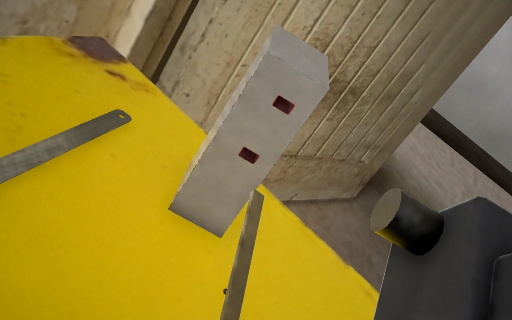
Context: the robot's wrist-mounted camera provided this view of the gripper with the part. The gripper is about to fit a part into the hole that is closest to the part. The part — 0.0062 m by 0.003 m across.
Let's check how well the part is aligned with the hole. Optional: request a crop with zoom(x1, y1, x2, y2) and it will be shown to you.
zoom(220, 130, 330, 240)
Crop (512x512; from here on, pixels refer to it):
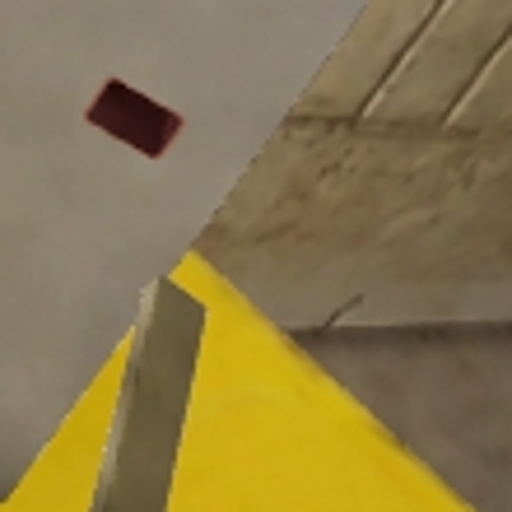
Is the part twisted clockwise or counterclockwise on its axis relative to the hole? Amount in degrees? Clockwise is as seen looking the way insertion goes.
Clockwise, 9°
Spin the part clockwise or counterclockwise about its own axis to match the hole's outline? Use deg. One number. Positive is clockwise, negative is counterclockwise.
-9
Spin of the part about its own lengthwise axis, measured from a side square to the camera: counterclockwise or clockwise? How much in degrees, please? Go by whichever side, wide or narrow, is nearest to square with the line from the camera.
Clockwise, 29°
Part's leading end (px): (176, 297)
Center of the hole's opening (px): (134, 118)
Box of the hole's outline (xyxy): [84, 77, 184, 159]
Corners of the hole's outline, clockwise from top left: (111, 77), (184, 119), (156, 159), (84, 118)
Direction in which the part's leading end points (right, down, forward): [0.14, -0.54, 0.83]
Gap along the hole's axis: 34.8 mm
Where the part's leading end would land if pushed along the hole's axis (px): (210, 130)
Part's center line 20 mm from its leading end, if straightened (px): (152, 415)
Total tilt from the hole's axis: 5°
